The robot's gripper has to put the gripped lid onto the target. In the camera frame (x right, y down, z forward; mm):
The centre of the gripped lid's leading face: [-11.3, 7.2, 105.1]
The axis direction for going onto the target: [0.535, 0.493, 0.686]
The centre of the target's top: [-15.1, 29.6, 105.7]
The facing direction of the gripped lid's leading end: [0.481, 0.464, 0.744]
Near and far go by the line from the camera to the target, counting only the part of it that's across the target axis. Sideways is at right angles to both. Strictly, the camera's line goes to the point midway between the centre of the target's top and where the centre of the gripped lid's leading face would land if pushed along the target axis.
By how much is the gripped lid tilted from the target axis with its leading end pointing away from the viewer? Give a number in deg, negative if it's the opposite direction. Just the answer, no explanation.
+5
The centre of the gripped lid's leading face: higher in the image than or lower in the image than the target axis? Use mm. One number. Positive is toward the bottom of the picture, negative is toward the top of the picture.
-21
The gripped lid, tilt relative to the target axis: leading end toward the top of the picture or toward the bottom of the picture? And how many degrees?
up, 1°
